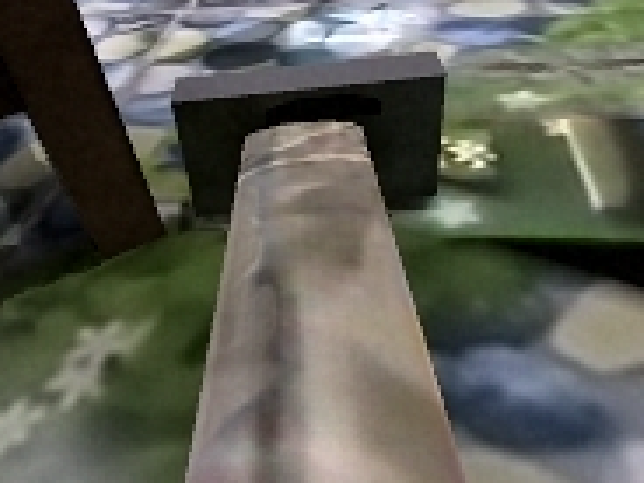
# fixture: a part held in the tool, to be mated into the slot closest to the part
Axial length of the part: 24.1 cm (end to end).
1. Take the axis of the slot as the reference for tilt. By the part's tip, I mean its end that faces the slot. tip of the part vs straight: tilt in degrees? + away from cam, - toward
+11°
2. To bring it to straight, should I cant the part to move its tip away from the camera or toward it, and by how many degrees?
Tip toward the camera, 11°
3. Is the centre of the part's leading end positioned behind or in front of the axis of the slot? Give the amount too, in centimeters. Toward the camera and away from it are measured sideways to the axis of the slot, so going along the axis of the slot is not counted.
0.5 cm behind
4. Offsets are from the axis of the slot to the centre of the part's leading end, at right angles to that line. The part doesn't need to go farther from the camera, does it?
No, it doesn't.
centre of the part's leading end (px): (303, 134)
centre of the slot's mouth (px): (322, 108)
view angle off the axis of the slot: 26°
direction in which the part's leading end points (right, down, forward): [0.03, -0.53, 0.85]
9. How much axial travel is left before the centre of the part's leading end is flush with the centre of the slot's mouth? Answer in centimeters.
Unclear at this size: about 0 to 2.9 cm. A closer look would settle it.
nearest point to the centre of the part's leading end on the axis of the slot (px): (323, 119)
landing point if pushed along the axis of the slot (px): (302, 123)
